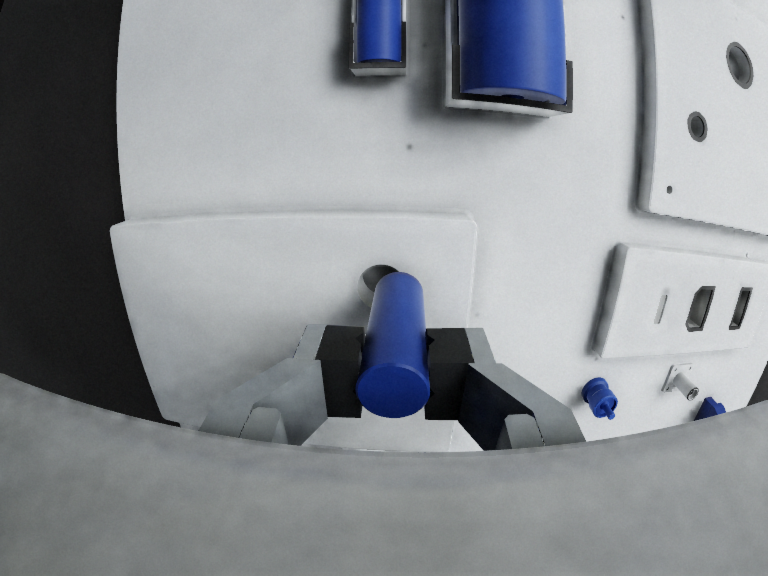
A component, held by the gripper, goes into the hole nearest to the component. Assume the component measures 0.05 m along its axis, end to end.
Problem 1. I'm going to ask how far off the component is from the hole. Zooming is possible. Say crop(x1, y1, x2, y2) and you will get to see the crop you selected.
crop(290, 250, 470, 430)
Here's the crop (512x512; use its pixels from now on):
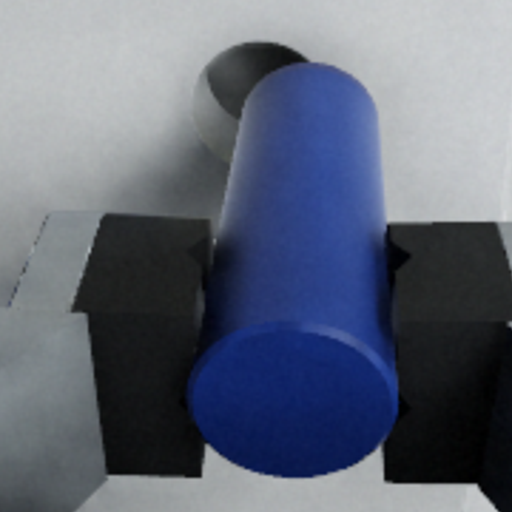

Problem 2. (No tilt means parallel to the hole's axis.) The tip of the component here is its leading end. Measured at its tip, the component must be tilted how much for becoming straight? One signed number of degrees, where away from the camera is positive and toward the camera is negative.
+3°

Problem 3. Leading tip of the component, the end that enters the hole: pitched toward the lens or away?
Toward the lens
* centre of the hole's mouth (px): (260, 108)
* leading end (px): (310, 124)
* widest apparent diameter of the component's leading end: 138 px
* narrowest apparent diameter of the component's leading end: 123 px
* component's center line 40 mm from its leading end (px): (296, 331)
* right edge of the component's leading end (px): (378, 133)
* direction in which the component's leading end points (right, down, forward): [0.06, -0.42, 0.90]
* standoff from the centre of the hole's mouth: 4 mm
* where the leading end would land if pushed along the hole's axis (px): (311, 110)
